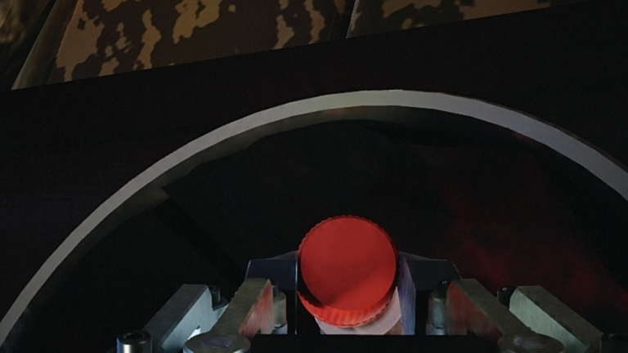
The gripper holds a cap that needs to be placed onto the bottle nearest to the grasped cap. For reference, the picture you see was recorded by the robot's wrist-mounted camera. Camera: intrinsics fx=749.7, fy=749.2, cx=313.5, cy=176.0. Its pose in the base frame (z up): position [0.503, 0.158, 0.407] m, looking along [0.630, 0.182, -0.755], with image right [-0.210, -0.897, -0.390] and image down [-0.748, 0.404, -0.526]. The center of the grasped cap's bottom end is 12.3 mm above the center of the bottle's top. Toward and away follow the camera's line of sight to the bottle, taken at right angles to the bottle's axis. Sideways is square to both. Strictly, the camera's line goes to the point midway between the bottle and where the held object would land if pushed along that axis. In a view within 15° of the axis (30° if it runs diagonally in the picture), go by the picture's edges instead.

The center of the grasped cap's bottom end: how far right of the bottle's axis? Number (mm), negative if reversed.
0
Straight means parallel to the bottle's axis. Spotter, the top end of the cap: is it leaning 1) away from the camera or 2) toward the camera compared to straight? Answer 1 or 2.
2
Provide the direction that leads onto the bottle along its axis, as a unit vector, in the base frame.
[0.00, 0.00, -1.00]
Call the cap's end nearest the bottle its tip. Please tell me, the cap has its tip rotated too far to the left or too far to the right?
Too far to the left.
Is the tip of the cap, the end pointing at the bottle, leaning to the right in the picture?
No
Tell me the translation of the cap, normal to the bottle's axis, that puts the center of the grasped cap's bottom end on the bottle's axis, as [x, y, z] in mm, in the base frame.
[0.3, 0.1, 0.0]
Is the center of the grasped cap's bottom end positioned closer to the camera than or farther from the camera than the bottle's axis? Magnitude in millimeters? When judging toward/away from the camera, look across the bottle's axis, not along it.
0 mm
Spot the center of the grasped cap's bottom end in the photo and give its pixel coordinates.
(344, 277)
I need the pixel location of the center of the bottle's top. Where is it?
(358, 293)
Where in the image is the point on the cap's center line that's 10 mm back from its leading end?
(346, 269)
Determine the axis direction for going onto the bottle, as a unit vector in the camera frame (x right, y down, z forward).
[0.39, 0.53, 0.76]
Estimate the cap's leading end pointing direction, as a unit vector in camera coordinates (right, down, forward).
[-0.02, 0.36, 0.93]
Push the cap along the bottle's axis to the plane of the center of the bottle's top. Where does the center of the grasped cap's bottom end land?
(358, 294)
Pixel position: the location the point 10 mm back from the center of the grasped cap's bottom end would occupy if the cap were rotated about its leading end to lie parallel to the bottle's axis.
(332, 263)
